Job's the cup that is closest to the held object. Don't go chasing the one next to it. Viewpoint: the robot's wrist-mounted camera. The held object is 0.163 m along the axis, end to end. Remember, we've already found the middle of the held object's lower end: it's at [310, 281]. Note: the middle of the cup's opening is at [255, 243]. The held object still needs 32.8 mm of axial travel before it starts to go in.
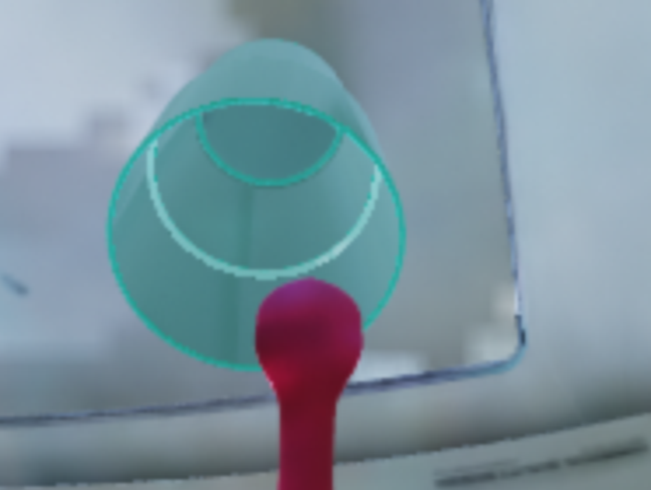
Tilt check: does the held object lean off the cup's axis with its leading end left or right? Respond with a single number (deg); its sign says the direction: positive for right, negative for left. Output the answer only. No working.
+1
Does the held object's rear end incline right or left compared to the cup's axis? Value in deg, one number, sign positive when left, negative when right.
+1
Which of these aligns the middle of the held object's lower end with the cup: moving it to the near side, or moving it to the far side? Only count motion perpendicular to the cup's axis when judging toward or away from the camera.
far side
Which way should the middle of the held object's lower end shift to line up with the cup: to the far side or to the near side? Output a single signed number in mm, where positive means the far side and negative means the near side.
+4.6
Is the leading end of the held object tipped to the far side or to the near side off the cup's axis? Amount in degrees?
7° to the near side
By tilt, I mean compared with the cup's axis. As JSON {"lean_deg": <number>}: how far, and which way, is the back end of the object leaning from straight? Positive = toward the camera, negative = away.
{"lean_deg": -7}
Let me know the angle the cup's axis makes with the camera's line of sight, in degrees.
23
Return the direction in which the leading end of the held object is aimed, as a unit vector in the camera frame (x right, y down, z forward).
[0.05, -0.32, 0.95]
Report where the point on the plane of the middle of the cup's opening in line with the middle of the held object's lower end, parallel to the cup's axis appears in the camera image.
[310, 231]
